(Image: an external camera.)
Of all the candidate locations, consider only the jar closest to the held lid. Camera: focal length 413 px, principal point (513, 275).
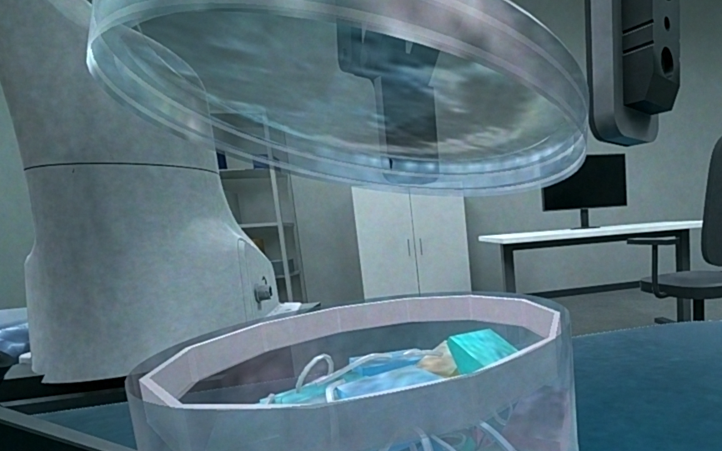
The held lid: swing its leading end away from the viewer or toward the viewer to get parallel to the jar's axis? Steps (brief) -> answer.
Leading end at (379, 149)
10 mm back along its center line: (382, 109)
If it were straight, that would be at (374, 107)
The difference has a component of 1.2 px away from the viewer
At about 1.16 px/mm, that's 1.2 / 1.16 = 1.0 mm
Its tail end leans asin(1.0 / 10) = 6° that way, so its leading end points toward the viewer
Answer: Away

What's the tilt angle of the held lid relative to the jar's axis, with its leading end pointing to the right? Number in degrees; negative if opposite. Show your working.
Leading end at (379, 149)
10 mm back along its center line: (382, 109)
If it were straight, that would be at (374, 107)
The difference has a component of 7.5 px to the right
At about 4.23 px/mm, that's 7.5 / 4.23 = 1.8 mm
Its tail end leans asin(1.8 / 10) = 10° that way, so its leading end points to the left
Answer: -10

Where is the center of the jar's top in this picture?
(381, 329)

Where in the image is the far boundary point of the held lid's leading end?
(378, 190)

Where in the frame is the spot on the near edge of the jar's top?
(382, 396)

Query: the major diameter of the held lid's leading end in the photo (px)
508 px

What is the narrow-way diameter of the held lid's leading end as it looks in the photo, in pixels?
157 px

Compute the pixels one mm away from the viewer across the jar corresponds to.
0.9

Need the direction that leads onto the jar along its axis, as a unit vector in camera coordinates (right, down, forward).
[0.07, 0.99, 0.13]

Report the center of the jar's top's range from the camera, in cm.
11.3 cm

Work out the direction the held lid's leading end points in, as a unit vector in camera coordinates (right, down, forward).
[-0.07, 1.00, -0.03]

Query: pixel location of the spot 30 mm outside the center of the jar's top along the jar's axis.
(368, 211)

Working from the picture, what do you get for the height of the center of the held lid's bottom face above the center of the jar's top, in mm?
45.2 mm

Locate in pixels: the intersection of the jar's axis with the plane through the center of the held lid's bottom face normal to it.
(360, 149)

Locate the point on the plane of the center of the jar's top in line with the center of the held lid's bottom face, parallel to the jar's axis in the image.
(398, 326)
